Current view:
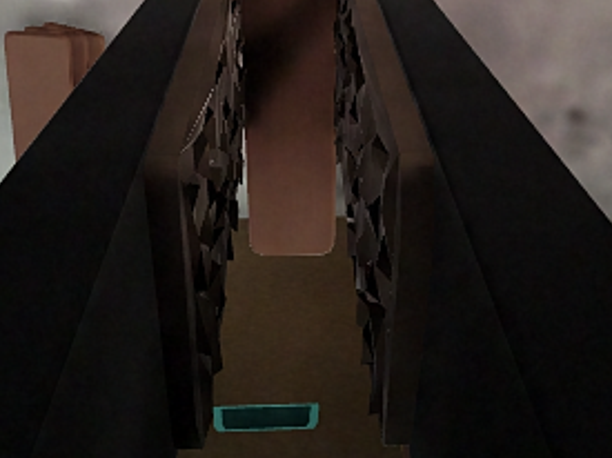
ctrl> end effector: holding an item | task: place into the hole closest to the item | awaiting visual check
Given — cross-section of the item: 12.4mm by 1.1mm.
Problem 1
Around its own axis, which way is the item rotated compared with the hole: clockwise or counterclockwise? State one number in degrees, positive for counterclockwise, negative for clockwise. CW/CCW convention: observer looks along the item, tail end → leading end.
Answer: -2

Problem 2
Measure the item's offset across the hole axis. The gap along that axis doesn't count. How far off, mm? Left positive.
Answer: -4.1 mm

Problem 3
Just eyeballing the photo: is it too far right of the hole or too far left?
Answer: It's too far right.

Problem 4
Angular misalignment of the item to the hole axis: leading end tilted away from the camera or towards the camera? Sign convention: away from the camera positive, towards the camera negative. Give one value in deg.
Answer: -4

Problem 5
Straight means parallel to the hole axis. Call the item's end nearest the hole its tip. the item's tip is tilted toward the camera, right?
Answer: yes

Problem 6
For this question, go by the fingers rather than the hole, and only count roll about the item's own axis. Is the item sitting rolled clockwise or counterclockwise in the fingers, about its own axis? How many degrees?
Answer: Clockwise, 1°

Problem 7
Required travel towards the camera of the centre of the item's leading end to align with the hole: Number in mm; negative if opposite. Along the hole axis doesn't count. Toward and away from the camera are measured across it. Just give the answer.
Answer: 2.2

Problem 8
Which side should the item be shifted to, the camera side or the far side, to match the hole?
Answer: The camera side, 2.2 mm.

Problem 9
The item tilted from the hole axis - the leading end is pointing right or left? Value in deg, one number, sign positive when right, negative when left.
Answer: 1

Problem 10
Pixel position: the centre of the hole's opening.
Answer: (266, 417)

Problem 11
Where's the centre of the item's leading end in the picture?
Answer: (292, 255)

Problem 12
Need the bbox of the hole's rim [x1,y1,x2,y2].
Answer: [221, 405, 310, 429]

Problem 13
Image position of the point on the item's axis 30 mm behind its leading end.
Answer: (289, 68)

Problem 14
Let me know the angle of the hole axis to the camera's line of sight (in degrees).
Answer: 34°

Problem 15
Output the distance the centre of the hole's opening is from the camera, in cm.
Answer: 12.4 cm

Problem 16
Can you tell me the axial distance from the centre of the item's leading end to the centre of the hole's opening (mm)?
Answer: 33.0 mm

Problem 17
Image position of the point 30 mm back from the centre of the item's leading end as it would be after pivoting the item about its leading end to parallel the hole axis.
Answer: (294, 75)

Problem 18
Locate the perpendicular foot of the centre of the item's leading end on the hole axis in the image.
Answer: (263, 267)

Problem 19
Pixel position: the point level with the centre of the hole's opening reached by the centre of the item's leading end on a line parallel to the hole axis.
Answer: (290, 403)
